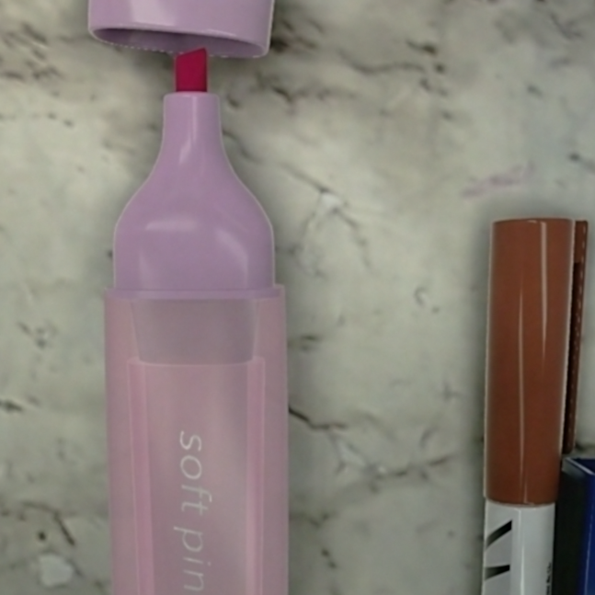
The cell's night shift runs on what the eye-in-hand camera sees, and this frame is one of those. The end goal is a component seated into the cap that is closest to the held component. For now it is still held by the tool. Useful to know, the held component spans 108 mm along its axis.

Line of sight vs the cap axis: 80.0 degrees
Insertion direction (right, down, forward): [0.09, -0.97, -0.25]

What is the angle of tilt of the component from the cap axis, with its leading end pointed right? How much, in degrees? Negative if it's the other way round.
-5.4

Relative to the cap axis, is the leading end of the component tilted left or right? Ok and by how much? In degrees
5.4 degrees left
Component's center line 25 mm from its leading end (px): [194, 246]

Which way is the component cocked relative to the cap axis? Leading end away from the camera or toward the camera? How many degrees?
0.7 degrees toward

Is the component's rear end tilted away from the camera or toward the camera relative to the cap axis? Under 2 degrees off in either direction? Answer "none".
none
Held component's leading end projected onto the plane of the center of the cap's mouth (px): [191, 38]
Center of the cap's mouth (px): [179, 42]
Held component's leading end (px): [190, 47]
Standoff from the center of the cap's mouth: 1.1 mm
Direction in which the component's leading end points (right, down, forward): [0.00, -0.96, -0.27]

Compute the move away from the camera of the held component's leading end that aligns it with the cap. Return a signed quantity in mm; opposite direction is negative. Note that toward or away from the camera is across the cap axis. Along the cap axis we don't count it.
+4.0
